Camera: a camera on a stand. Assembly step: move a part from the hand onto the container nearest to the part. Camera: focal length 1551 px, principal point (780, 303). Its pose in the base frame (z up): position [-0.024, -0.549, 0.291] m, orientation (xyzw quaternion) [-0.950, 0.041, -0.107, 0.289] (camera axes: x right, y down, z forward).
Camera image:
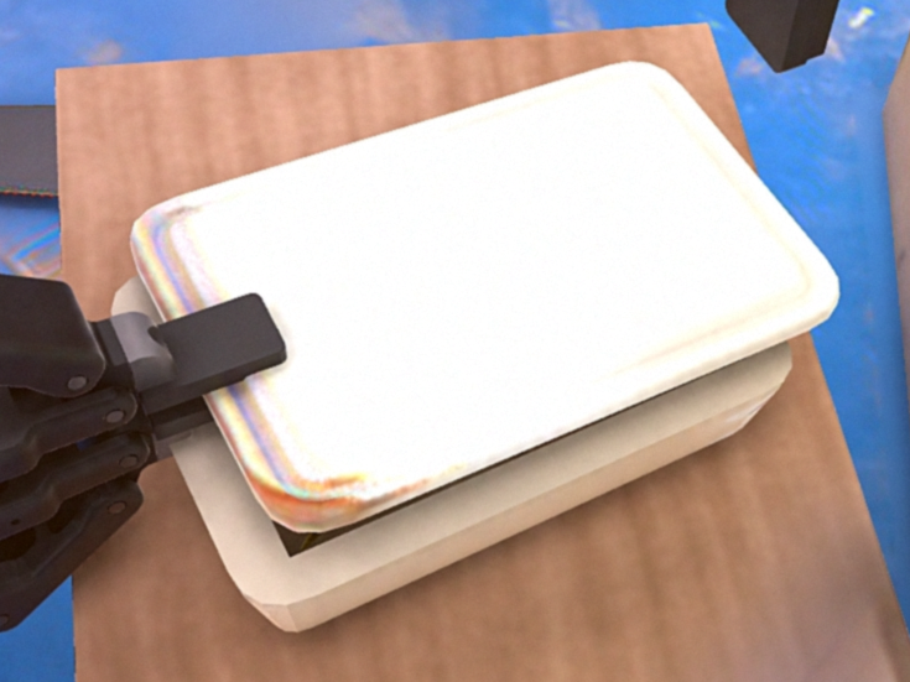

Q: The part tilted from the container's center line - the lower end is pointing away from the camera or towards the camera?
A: Towards
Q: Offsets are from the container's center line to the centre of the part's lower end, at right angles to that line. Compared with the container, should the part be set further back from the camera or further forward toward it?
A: Further forward
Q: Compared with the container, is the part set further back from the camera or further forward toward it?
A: Further back
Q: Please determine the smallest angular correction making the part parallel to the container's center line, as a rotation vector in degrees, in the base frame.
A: [6, 0, 0]
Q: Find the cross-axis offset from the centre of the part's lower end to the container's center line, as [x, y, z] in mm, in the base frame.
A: [-9.6, -15.2, 0.0]
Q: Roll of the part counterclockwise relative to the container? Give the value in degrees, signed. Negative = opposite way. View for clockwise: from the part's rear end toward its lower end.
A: +0.5
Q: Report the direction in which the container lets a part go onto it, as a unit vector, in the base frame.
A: [0.00, 0.00, -1.00]
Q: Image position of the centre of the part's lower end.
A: (496, 269)
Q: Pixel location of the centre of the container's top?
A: (464, 331)
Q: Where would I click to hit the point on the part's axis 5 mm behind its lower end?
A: (497, 258)
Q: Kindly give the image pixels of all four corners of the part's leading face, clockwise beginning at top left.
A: (115, 227), (652, 62), (857, 309), (283, 552)
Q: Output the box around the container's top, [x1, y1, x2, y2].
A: [93, 104, 812, 626]
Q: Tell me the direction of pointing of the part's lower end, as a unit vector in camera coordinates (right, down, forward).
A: [-0.16, 0.64, 0.75]
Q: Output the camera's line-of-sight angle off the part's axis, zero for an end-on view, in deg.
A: 41.2°
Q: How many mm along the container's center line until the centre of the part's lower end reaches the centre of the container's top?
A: 9 mm
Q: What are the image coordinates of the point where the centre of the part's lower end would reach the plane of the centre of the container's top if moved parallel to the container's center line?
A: (495, 287)
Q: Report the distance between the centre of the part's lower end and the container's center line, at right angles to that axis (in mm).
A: 18 mm
